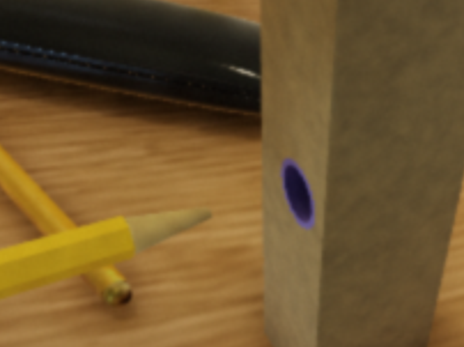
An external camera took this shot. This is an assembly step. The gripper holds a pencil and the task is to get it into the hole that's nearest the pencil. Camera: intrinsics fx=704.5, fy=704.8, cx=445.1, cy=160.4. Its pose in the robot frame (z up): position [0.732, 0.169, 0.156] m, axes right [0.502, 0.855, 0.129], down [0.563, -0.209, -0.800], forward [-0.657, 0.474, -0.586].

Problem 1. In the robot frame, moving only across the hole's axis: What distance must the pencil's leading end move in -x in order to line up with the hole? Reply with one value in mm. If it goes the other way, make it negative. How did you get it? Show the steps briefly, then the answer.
Move down in the image ≈ 1.7 mm, along [0.67, 0.07, -0.74]
Move away from the camera ≈ 1.9 mm, along [-0.73, -0.07, -0.67]
x: 1.7 × 0.67 + 1.9 × -0.73 = -0.2 mm
=> +0.2

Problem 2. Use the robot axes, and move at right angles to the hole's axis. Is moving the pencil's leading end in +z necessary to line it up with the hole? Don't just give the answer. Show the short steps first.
Move down in the image ≈ 1.7 mm, along [0.67, 0.07, -0.74]
Move away from the camera ≈ 1.9 mm, along [-0.73, -0.07, -0.67]
z: 1.7 × -0.74 + 1.9 × -0.67 = -2.5 mm
=> no

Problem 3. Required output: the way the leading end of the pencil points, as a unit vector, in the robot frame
[-0.11, 0.99, -0.03]

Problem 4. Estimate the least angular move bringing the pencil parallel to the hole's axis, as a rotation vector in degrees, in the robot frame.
[1, 0, -1]

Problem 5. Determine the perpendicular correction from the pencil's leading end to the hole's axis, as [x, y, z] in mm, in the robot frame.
[-0.2, 0.0, -2.5]

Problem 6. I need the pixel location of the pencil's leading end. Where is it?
(209, 212)

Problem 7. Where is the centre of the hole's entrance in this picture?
(297, 193)

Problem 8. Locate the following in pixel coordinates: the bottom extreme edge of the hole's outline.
(306, 222)

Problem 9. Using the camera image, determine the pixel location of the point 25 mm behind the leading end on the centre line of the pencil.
(63, 255)

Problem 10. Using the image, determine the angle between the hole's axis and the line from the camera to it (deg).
70°

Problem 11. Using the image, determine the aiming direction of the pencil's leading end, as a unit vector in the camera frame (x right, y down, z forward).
[0.79, -0.25, 0.56]

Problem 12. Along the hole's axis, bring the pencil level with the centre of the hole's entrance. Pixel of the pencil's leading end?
(298, 185)
